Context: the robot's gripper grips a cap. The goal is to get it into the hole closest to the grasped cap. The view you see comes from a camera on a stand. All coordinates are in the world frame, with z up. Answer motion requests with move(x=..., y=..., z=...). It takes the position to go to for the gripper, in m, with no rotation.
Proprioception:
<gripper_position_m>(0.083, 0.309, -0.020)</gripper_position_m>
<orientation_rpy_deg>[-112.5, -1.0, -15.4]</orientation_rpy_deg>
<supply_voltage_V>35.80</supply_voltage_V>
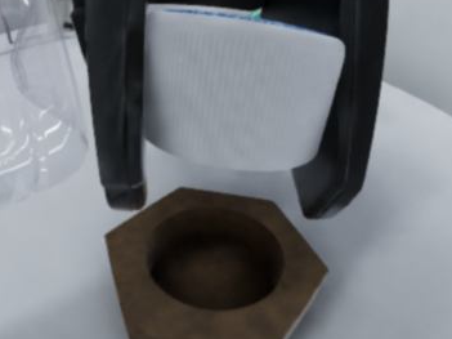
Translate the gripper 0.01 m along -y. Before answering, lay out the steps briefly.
Now at (0.083, 0.309, -0.020)
Move by (0.000, -0.010, 0.000)
x: 0.083 + 0.000 = 0.083
y: 0.309 - 0.010 = 0.299
z: -0.020 + 0.000 = -0.020
So: move(x=0.083, y=0.299, z=-0.020)
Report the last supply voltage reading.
35.80 V
